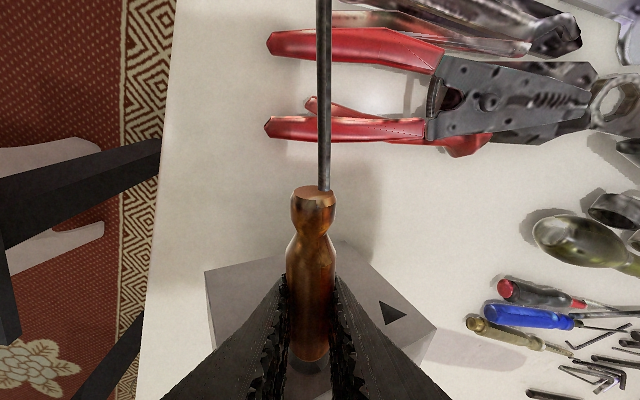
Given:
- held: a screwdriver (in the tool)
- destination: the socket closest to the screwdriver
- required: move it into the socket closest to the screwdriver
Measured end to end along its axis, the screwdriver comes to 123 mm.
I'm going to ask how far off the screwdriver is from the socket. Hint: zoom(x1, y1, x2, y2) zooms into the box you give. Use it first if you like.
zoom(220, 200, 420, 400)
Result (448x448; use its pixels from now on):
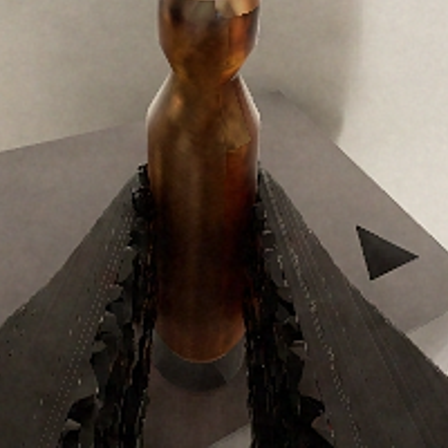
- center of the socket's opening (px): (196, 337)
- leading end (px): (199, 322)
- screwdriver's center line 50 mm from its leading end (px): (205, 89)
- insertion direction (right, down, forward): [-0.13, 0.91, 0.40]
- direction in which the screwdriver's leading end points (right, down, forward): [-0.03, 0.92, 0.40]
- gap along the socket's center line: 4.7 mm
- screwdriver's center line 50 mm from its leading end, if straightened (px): (237, 93)
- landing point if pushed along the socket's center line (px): (197, 339)

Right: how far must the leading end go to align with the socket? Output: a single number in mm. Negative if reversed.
-0.2

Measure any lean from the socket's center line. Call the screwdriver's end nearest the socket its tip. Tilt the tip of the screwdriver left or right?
Left

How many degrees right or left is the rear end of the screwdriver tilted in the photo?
5° left.
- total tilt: 5°
